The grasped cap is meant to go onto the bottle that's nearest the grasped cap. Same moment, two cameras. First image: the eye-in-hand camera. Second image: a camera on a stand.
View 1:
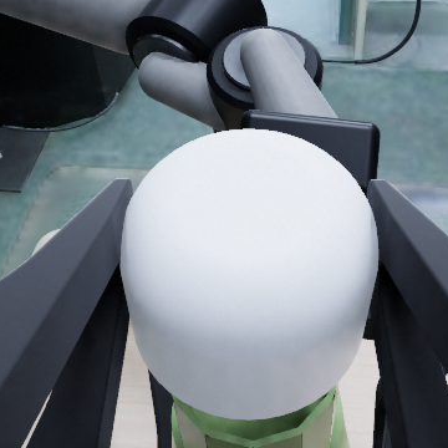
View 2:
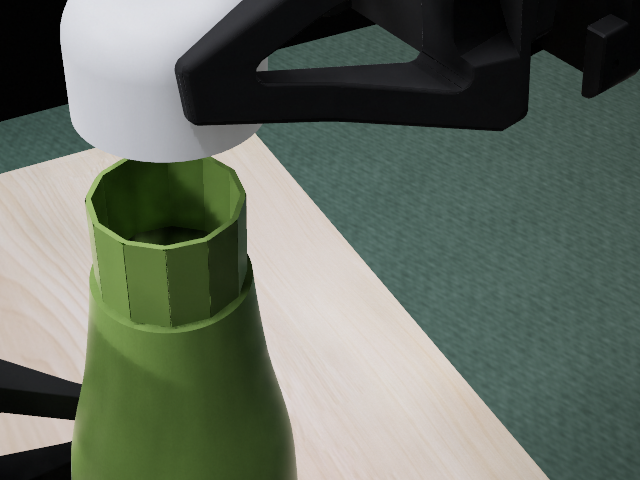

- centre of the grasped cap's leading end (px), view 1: (248, 301)
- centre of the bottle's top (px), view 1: (253, 354)
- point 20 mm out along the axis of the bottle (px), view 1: (249, 302)
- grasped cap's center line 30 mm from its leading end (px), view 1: (251, 197)
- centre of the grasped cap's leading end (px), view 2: (170, 107)
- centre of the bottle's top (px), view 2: (166, 195)
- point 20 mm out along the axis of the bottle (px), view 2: (161, 126)
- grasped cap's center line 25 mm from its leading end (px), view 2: (162, 3)
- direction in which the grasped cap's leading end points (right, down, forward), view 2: [-0.02, 0.78, 0.62]
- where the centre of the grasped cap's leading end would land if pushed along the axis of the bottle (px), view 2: (174, 192)
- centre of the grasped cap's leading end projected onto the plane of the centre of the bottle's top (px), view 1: (252, 365)
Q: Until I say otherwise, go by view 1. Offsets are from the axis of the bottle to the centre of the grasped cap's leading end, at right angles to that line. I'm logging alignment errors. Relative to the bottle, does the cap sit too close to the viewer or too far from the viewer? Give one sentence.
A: It sits too close to the viewer.
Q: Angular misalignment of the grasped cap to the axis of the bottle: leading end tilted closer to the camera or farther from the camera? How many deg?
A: farther, 1 degree
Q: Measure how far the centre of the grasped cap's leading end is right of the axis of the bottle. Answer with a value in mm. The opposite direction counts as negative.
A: -0.2
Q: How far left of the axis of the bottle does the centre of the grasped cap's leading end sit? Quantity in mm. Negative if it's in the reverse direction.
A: 0.2
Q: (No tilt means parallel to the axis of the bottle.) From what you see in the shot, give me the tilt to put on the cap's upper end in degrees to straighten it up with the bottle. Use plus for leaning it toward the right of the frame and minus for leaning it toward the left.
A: -3°
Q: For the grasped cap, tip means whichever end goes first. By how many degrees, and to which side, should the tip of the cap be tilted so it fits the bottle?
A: 3° to the right
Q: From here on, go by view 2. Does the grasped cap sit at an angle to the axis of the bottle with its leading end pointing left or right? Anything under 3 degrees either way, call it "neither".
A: neither
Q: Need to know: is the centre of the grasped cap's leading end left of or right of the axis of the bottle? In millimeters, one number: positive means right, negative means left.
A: 2.0
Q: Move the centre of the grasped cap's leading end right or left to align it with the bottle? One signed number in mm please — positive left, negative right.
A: 2.0
